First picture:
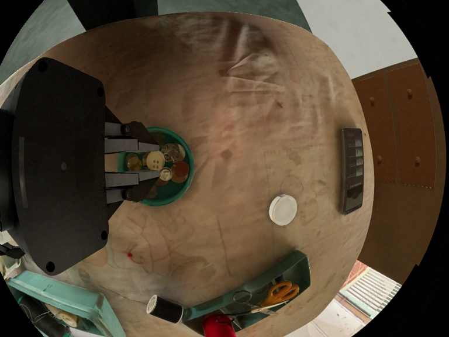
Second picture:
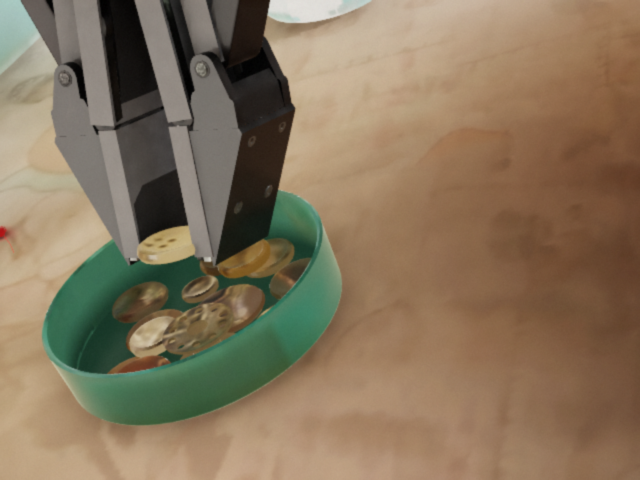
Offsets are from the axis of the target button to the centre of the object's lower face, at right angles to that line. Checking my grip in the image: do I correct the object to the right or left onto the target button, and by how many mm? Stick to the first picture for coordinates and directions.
Left, 9.1 mm
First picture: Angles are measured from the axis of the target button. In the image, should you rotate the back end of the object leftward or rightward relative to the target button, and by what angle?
Rightward, 12°
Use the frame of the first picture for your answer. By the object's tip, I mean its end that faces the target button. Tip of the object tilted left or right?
Right
